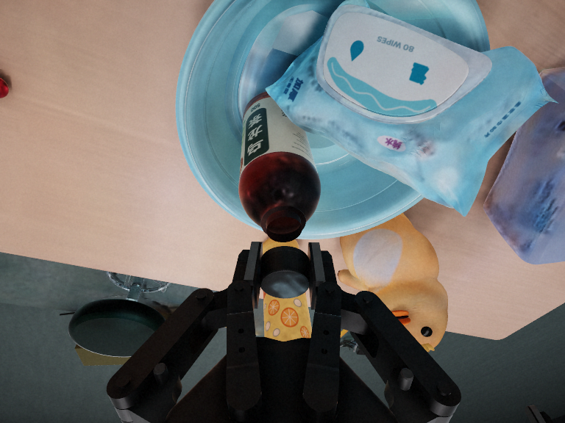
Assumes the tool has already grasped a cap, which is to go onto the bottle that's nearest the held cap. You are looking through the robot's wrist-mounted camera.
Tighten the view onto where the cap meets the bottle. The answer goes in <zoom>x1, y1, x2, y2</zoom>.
<zoom>200, 190, 330, 320</zoom>
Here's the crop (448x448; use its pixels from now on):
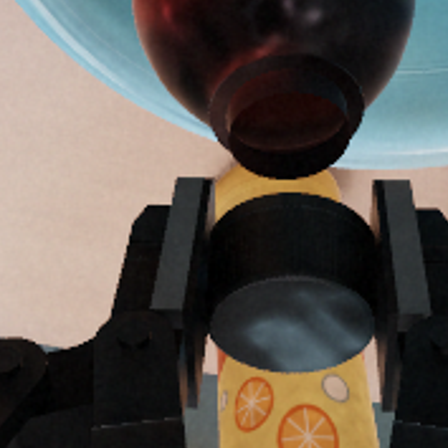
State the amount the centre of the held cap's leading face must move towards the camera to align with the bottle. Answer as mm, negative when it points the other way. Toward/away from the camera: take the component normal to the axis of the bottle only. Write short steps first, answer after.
Leading end at (292, 247), bottle at (287, 114)
Gap along the axis ≈ 33.7 mm
Pushed straight on, it lands at (278, 120)
Its miss has a component of 5.2 px further from the camera
Scale that way ≈ 3.49 px/mm
Offset = 5.2 / 3.49 = 1.5 mm
Final answer: 1.5
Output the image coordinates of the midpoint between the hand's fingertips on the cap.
(292, 238)
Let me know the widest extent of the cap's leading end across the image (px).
168 px
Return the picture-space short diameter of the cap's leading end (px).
107 px
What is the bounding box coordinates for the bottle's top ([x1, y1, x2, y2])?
[209, 54, 363, 168]
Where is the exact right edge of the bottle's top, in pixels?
(365, 105)
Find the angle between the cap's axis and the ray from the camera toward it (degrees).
51°
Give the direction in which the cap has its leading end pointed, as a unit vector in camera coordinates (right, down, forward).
[0.02, -0.67, 0.75]
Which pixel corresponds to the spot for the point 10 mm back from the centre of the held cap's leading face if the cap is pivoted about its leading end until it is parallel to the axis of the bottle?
(296, 292)
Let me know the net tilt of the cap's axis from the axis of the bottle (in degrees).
5°
